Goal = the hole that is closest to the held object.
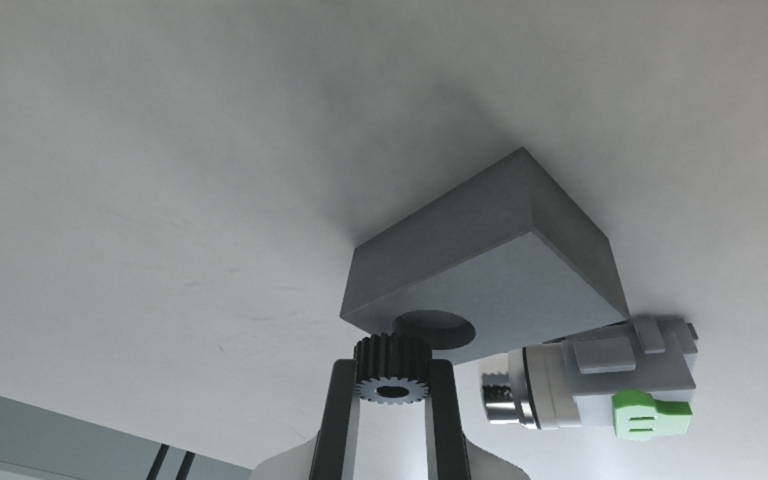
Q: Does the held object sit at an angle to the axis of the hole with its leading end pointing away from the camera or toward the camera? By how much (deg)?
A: 0 deg
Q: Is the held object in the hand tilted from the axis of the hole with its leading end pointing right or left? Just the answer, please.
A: left
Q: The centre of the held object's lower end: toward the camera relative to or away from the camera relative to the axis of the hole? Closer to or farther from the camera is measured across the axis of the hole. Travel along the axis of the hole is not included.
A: away
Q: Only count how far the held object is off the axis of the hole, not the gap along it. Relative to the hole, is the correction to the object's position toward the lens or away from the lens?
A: Toward the lens
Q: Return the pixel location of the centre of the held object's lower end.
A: (392, 349)
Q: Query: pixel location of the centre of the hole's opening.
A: (433, 331)
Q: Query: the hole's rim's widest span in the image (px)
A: 85 px
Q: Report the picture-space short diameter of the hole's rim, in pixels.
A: 40 px
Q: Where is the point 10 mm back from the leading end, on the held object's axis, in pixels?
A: (392, 385)
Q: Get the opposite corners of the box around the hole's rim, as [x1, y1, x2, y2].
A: [391, 309, 475, 350]
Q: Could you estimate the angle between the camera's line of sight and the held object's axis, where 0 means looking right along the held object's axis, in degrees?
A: 65 deg
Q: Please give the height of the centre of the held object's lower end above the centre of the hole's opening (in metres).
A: 0.0049 m
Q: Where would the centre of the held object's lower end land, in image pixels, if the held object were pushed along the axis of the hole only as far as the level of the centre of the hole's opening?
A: (394, 333)
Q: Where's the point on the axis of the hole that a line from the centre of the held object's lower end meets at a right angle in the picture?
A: (432, 347)
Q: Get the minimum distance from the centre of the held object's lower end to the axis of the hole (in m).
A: 0.0113 m
